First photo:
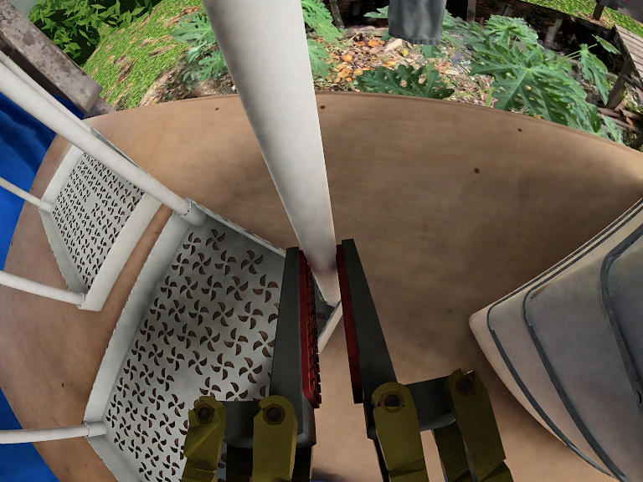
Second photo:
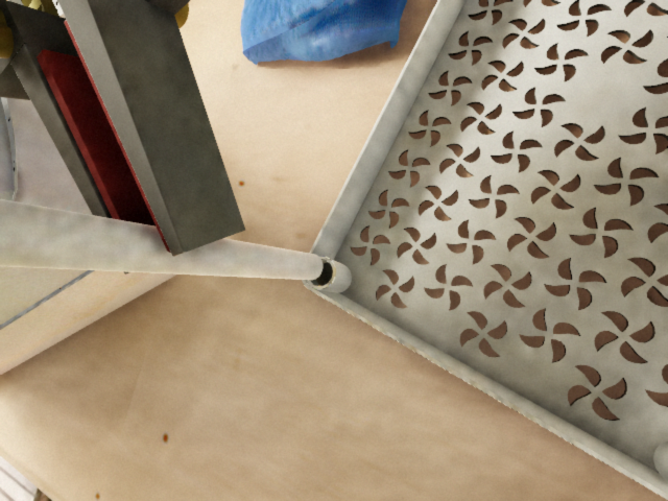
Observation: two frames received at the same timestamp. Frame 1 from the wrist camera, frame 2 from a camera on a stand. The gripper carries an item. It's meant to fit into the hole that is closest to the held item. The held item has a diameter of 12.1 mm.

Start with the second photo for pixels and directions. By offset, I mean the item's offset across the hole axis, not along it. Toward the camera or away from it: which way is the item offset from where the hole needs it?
Away
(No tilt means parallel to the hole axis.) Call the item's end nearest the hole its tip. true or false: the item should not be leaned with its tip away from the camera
false
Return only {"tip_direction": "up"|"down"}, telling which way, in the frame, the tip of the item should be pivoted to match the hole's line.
{"tip_direction": "down"}
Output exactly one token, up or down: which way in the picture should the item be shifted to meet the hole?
down
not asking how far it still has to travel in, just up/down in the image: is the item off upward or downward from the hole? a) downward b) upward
b
